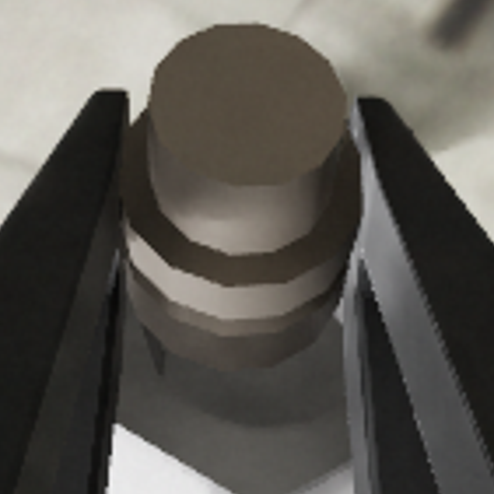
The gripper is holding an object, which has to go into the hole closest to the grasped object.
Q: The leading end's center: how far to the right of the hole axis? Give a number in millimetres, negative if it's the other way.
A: -3

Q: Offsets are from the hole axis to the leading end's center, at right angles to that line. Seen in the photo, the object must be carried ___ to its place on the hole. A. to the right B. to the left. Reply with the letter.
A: A

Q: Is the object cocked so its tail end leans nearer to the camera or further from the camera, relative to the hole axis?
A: Nearer

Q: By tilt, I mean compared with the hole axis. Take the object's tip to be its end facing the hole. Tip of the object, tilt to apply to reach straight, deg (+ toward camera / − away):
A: 5.9°

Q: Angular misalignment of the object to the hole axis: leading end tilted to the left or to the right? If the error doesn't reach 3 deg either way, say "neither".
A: Left

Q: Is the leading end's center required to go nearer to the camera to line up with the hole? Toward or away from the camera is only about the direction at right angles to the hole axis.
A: Yes

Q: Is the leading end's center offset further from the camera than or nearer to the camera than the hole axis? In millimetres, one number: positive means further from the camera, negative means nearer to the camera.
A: +3

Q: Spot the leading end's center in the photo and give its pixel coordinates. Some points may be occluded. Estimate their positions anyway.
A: [234, 266]

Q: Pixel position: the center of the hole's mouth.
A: [265, 311]

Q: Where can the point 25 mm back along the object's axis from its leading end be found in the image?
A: [248, 127]

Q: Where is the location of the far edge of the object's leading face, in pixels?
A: [229, 171]

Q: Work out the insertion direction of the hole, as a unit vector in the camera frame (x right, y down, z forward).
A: [0.02, 0.66, 0.75]

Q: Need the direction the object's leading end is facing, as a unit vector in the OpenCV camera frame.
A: [-0.07, 0.59, 0.81]

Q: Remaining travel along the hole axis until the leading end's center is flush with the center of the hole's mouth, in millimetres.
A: 4 mm

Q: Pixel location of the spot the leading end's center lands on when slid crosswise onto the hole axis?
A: [264, 290]

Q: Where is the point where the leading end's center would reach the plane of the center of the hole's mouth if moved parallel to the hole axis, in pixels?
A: [235, 287]

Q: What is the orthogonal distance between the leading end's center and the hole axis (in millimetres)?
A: 4 mm
